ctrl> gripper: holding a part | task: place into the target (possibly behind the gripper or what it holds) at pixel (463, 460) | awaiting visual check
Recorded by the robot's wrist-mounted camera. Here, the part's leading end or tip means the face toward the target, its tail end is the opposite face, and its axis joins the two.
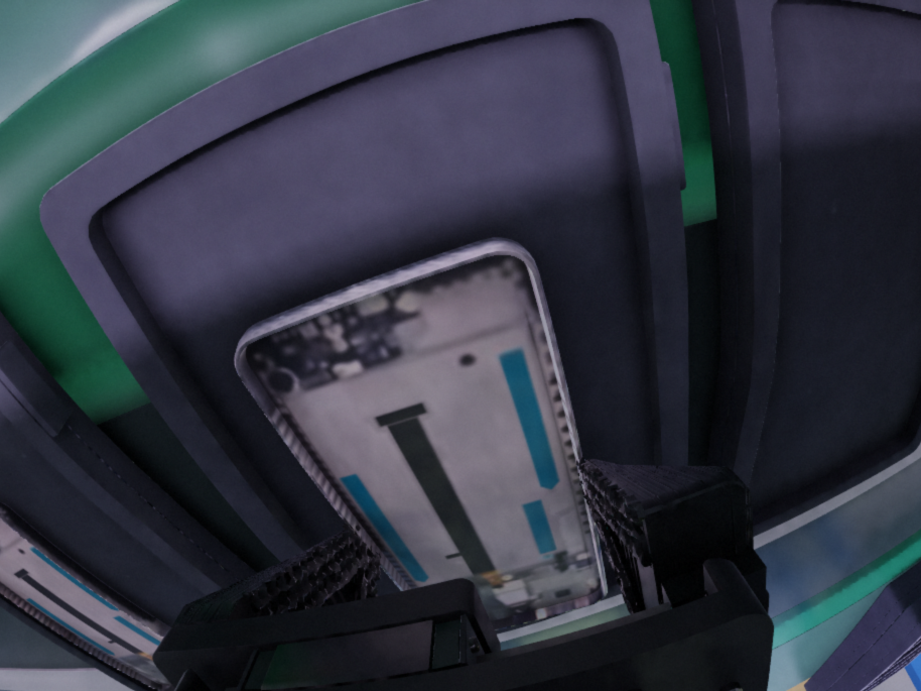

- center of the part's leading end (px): (470, 500)
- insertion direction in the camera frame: [-0.14, -0.58, 0.81]
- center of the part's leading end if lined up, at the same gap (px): (466, 474)
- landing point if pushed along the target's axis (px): (467, 487)
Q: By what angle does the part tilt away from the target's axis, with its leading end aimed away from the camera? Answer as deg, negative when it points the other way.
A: -1
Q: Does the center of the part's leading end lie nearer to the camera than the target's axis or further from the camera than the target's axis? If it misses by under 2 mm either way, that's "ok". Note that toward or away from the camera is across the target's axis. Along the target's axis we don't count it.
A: further
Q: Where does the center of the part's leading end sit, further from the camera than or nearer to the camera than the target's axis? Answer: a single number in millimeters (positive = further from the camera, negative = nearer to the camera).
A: 12.7
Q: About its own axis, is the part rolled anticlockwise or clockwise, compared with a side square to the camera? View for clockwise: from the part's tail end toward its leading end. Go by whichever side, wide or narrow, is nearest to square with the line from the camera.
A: anticlockwise
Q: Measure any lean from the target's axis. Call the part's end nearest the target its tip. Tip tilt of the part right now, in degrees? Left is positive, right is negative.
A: -4°
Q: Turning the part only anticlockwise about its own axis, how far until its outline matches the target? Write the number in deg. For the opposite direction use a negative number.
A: -2
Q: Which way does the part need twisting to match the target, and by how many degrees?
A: Clockwise, 2°
